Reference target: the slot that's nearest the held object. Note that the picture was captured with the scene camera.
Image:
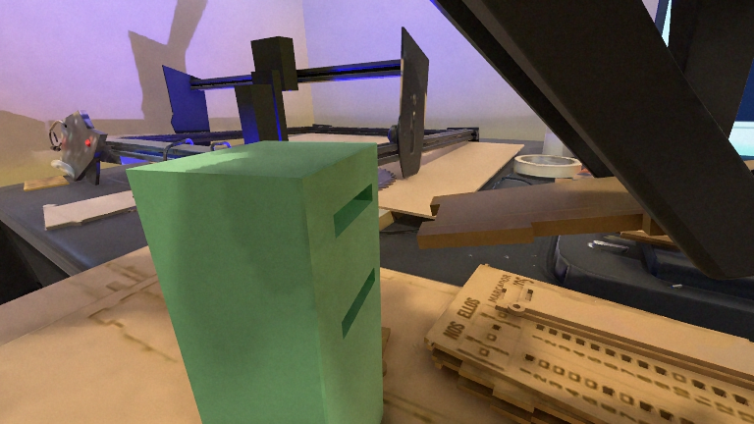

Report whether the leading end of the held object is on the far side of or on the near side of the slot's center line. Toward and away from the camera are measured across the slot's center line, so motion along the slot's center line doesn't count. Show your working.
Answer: Leading end at (427,218), slot at (356,206)
Gap along the axis ≈ 19.3 mm
Pushed straight in, it lands at (348,212)
Its miss has a component of 7.8 px to the near side
Scale that way ≈ 1.37 px/mm
Offset = 7.8 / 1.37 = 5.7 mm
=> Near side

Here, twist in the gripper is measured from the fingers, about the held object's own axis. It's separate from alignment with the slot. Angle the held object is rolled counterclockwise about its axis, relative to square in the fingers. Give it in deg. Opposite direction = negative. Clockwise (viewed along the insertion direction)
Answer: -1

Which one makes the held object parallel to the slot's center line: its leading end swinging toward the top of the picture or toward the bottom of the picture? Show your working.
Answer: Leading end at (427,218)
30 mm back along its center line: (579,204)
If it were straight, that would be at (576,230)
The difference has a component of 25.5 px toward the top of the picture
At about 5.03 px/mm, that's 25.5 / 5.03 = 5.1 mm
Its tail end leans asin(5.1 / 30) = 10° that way, so its leading end points toward the bottom of the picture
=> Up

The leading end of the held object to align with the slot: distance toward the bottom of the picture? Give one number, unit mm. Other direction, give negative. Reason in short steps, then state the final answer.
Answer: Leading end at (427,218), slot at (356,206)
Gap along the axis ≈ 19.3 mm
Pushed straight in, it lands at (348,212)
Its miss has a component of 6.3 px toward the bottom of the picture
Scale that way ≈ 3.94 px/mm
Offset = 6.3 / 3.94 = 1.6 mm
=> -1.6

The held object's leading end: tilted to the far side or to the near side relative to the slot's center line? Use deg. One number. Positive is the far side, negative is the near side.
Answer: 5

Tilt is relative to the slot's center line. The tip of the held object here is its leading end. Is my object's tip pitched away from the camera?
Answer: Yes.

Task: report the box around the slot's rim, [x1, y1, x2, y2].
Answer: [333, 182, 372, 239]

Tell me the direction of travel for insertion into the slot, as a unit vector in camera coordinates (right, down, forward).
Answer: [-0.96, -0.07, 0.27]

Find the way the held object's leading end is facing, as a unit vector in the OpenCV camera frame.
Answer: [-0.93, 0.10, 0.34]

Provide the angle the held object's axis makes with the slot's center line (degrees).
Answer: 11 degrees
